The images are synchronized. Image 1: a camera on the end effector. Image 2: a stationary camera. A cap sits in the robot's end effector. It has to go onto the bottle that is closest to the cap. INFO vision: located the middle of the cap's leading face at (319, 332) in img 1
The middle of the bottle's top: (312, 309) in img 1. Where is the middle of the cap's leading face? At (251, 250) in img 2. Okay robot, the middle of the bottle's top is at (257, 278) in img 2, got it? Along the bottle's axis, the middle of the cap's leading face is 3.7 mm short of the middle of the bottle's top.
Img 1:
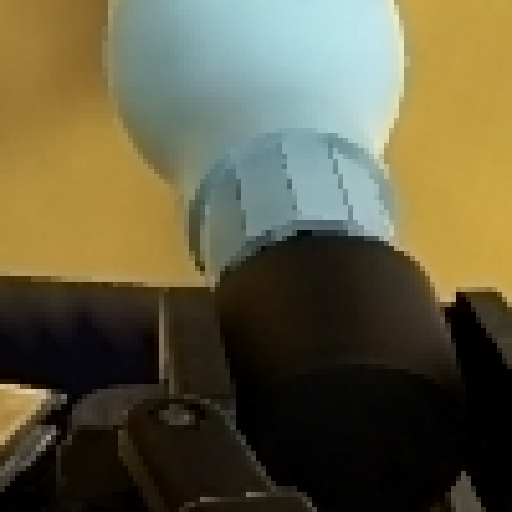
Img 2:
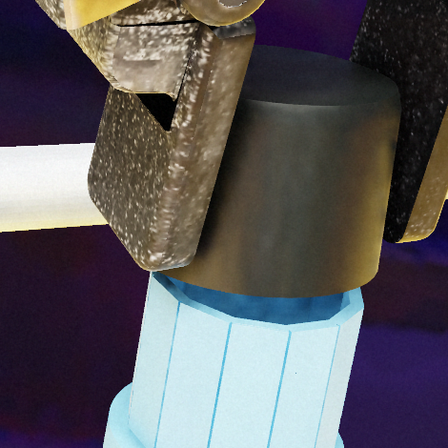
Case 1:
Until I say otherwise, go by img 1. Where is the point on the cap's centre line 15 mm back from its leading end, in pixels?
(332, 401)

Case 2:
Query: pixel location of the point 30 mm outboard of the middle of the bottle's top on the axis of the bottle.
(341, 435)

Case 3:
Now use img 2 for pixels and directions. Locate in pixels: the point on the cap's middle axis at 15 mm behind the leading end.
(261, 152)

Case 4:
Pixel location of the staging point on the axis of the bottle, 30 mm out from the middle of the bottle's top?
(292, 86)

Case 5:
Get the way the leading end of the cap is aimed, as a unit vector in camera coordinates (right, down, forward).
[-0.09, 0.97, 0.22]

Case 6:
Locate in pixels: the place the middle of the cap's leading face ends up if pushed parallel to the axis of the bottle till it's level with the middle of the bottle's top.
(246, 273)

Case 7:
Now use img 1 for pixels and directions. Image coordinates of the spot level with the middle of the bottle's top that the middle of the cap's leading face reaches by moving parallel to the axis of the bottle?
(316, 318)

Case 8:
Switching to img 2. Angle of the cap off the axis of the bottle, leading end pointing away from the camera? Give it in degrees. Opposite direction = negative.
-5

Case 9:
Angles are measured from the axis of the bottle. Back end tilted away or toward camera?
away

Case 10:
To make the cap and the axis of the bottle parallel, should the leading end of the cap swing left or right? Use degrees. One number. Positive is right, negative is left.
-4

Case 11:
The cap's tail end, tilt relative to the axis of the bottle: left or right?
left

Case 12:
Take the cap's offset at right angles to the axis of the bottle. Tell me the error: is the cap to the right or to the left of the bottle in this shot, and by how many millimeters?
To the left, 1.6 millimeters

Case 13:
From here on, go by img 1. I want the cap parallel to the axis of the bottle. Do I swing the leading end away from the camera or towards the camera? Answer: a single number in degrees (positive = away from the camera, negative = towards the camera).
6

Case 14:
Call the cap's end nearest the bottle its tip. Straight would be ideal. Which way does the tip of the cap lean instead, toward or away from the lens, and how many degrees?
Toward the lens, 6°
